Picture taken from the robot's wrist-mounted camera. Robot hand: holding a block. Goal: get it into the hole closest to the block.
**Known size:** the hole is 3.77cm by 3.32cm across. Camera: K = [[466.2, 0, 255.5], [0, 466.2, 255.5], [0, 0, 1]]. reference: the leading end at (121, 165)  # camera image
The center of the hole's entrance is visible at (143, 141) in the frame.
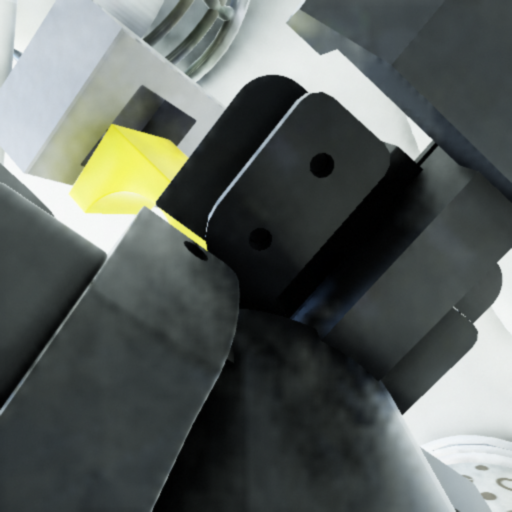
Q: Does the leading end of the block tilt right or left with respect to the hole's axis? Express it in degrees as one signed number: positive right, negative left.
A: 0
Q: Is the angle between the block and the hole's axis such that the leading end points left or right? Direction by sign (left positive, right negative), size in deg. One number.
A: 0
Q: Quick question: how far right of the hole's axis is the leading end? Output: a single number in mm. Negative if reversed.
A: -11.5
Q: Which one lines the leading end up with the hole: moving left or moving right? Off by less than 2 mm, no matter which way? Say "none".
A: Right
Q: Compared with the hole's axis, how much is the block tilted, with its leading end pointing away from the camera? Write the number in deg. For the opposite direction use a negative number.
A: -1
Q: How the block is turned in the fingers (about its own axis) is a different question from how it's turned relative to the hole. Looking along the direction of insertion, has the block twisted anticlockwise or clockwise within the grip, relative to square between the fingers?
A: anticlockwise
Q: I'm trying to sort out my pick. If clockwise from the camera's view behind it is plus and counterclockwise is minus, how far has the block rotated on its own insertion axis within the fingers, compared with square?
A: -7°
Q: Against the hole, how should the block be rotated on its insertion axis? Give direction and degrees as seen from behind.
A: Clockwise 7°
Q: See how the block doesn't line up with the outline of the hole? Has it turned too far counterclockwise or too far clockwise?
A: counterclockwise
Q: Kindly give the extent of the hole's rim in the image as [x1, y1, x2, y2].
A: [80, 82, 197, 186]
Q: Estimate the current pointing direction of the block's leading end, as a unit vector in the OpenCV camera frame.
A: [-0.68, -0.67, 0.29]
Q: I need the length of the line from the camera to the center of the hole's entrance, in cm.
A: 17.7 cm
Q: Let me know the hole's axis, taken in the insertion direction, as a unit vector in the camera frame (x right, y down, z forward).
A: [-0.68, -0.67, 0.31]
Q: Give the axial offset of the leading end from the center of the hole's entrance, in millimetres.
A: 1.4
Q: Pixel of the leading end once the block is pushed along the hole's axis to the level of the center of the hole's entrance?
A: (119, 162)
